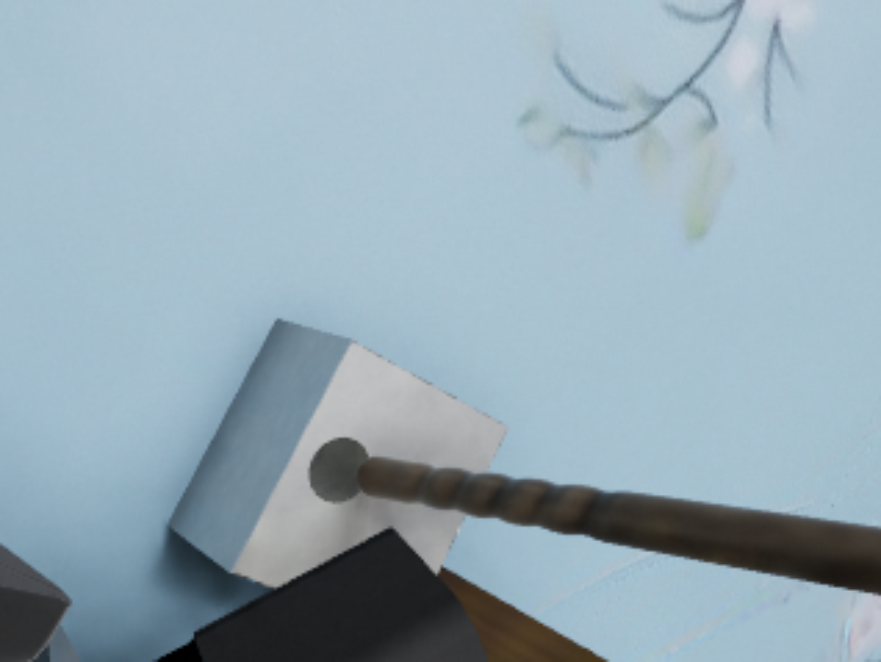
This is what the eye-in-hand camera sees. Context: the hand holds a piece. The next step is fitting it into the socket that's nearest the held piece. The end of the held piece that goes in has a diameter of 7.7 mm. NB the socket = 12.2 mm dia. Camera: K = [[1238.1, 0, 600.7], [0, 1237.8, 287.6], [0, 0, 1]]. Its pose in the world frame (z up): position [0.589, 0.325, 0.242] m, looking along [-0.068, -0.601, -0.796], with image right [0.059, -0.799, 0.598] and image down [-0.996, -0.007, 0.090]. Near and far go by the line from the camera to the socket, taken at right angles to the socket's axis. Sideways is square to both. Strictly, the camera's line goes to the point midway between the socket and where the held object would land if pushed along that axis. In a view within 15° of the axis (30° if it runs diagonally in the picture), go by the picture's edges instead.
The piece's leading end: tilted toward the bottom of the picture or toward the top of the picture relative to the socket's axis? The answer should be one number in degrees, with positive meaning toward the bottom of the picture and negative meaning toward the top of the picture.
8

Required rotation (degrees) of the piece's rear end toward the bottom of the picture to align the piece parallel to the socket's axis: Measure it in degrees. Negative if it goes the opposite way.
8

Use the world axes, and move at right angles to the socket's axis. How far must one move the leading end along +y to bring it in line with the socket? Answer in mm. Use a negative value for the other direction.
6.0

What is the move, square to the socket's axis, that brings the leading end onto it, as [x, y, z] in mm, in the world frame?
[1.3, 6.0, 0.0]

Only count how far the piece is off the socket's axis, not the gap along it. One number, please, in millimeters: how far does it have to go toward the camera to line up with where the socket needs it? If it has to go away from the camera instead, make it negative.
+5.9 mm

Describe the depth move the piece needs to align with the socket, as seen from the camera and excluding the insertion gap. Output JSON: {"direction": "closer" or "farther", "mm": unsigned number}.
{"direction": "closer", "mm": 5.9}

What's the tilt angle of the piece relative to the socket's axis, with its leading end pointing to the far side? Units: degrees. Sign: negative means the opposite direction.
-1

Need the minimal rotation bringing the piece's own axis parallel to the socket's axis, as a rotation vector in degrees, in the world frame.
[-5, -7, 0]

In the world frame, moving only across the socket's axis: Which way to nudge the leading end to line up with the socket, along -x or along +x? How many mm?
+x, 1.3 mm

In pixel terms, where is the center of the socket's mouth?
[339, 470]

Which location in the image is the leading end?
[372, 476]

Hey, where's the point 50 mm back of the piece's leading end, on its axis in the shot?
[541, 504]

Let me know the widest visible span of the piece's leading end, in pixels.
43 px

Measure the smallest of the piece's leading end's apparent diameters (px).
36 px

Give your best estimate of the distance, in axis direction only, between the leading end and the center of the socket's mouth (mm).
1.5 mm

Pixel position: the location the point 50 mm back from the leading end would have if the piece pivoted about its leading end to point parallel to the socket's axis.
[519, 544]

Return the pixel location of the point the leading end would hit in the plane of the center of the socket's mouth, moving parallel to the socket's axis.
[369, 474]
